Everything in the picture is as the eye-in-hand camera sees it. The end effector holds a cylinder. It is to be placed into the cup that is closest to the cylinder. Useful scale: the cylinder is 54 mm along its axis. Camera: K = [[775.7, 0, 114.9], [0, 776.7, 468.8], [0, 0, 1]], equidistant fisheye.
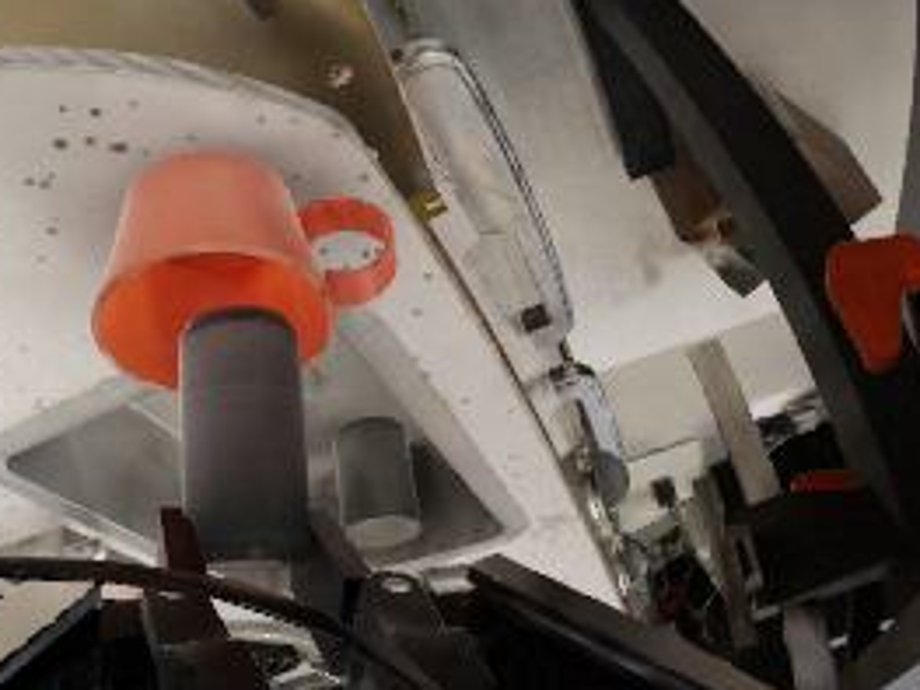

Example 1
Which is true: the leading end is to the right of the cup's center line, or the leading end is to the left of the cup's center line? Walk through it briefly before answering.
Leading end at [237, 326], cup at [214, 331]
Gap along the axis ≈ 3.7 mm
Pushed straight in, it lands at [236, 313]
Its miss has a component of 23.5 px to the right
Scale that way ≈ 4.27 px/mm
Offset = 23.5 / 4.27 = 5.5 mm
So: Right
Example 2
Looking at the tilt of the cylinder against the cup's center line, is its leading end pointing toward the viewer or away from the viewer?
Toward
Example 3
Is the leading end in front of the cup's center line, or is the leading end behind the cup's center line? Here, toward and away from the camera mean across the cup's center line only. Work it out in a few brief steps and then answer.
Leading end at [237, 326], cup at [214, 331]
Gap along the axis ≈ 3.7 mm
Pushed straight in, it lands at [236, 313]
Its miss has a component of 16.1 px toward the viewer
Scale that way ≈ 2.65 px/mm
Offset = 16.1 / 2.65 = 6.1 mm
So: In front
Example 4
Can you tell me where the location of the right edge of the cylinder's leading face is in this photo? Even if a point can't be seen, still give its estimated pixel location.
[291, 324]
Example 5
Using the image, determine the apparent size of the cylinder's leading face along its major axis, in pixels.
108 px
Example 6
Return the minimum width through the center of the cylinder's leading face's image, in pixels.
42 px
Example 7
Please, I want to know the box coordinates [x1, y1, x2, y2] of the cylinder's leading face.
[183, 303, 291, 346]
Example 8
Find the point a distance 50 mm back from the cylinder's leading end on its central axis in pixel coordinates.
[247, 546]
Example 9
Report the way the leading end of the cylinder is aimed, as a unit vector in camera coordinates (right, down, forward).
[0.00, -0.98, 0.22]
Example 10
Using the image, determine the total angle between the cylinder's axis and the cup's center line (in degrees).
15°
